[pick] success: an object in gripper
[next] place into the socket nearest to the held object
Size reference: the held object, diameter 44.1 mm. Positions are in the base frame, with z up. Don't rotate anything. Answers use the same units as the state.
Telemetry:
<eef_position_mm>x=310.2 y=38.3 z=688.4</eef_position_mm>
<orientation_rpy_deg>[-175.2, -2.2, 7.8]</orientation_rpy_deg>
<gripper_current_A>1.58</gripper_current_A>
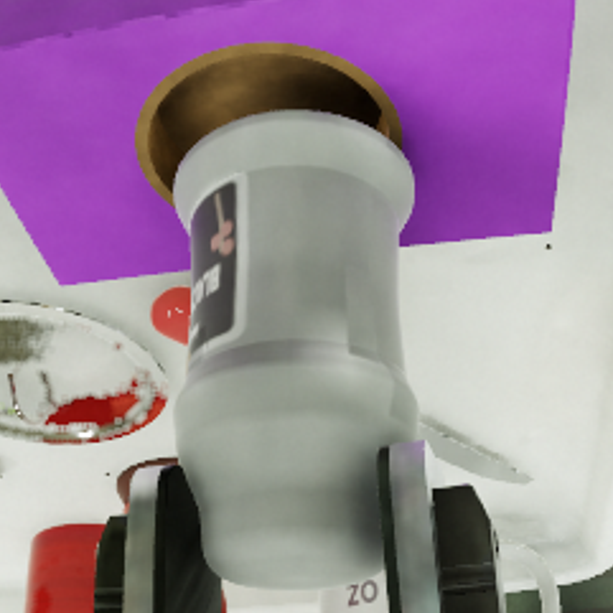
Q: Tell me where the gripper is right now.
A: x=310.2 y=38.3 z=688.4
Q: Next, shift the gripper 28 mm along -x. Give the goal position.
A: x=282.2 y=38.3 z=688.4
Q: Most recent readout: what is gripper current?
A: 1.58 A
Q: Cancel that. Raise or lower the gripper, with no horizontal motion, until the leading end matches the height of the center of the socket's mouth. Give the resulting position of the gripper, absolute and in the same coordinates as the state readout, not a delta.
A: x=310.2 y=38.3 z=681.8
